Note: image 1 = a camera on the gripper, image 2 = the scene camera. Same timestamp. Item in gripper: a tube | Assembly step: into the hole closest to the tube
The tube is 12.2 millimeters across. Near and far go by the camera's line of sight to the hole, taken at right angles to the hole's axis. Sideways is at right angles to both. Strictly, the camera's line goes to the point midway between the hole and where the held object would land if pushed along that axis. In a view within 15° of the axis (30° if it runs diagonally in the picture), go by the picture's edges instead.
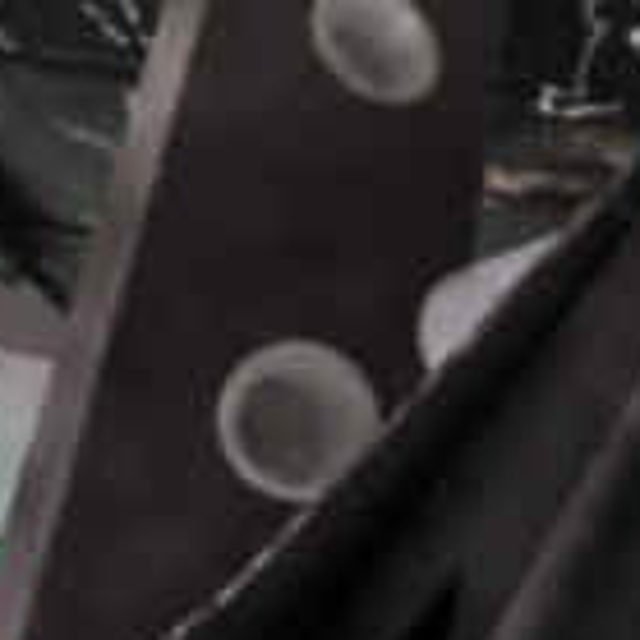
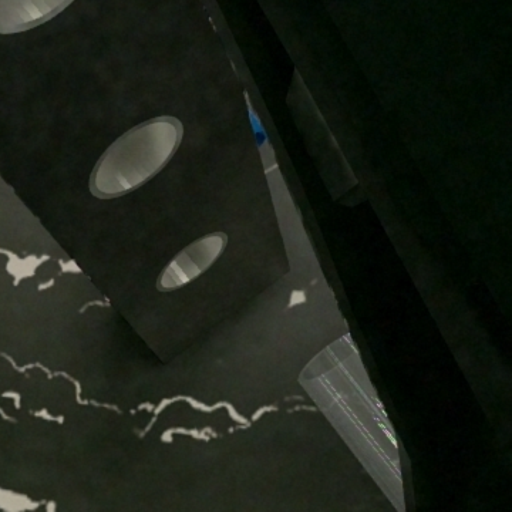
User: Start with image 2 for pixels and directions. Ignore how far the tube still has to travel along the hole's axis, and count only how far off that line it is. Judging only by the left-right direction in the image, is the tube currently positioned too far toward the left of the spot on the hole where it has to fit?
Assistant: No
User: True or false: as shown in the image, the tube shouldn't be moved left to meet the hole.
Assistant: False
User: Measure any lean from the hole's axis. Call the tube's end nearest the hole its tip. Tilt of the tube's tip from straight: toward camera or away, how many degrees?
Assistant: Away, 3°
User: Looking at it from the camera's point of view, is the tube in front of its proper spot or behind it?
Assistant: front
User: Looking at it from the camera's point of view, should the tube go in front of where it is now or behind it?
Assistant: behind
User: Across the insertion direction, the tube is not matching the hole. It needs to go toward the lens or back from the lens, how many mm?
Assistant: Back from the lens, 2.0 mm.
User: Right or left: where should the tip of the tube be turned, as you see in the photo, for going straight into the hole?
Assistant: left
